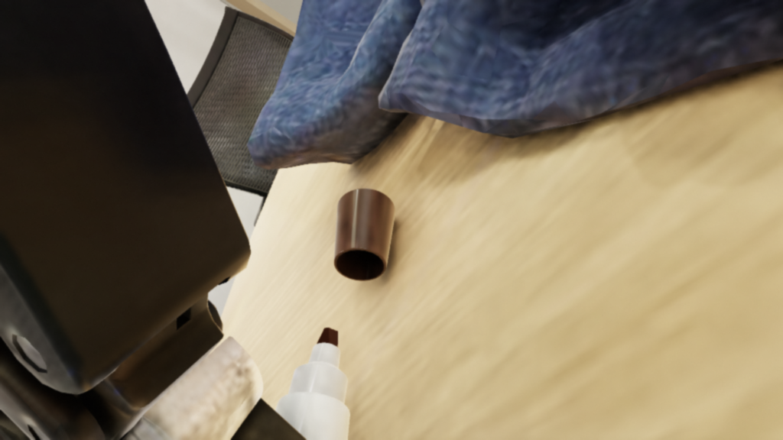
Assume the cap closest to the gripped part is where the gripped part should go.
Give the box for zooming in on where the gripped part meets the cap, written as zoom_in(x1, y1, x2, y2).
zoom_in(200, 140, 490, 430)
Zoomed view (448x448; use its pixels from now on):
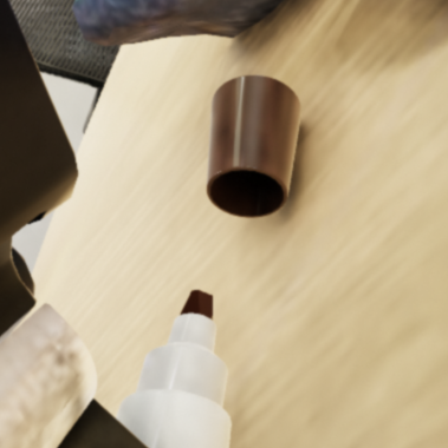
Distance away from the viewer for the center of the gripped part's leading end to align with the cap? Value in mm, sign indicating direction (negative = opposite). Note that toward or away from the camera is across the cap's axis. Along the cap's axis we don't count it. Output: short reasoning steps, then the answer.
Leading end at (204, 289), cap at (247, 194)
Gap along the axis ≈ 22.5 mm
Pushed straight in, it lands at (220, 182)
Its miss has a component of 8.3 px toward the viewer
Scale that way ≈ 3.35 px/mm
Offset = 8.3 / 3.35 = 2.5 mm
Answer: 2.5
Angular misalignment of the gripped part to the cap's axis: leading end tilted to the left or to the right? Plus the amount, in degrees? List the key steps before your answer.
Leading end at (204, 289)
20 mm back along its center line: (178, 411)
If it were straight, that would be at (186, 413)
The difference has a component of 7.8 px to the left
At about 7.09 px/mm, that's 7.8 / 7.09 = 1.1 mm
Its tail end leans asin(1.1 / 20) = 3° that way, so its leading end points to the right
Answer: Right, 3 deg
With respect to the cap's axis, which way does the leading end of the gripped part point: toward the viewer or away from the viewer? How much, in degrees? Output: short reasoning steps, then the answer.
If it were straight, the gripped part would be seen about 60° from end-on
It's seen about 59° from end-on
Its tail end leans 60 - 59 = 1° toward the viewer, so its leading end points away from the viewer
Answer: Away, 1 deg
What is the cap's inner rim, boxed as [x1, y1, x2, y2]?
[210, 170, 284, 216]
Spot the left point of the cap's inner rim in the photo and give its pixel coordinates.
(209, 189)
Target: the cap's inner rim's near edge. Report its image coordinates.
(250, 170)
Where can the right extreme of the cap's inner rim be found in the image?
(284, 198)
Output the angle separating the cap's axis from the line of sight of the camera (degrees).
52 deg
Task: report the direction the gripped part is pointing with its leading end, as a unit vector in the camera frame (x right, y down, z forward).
[0.09, -0.69, 0.71]
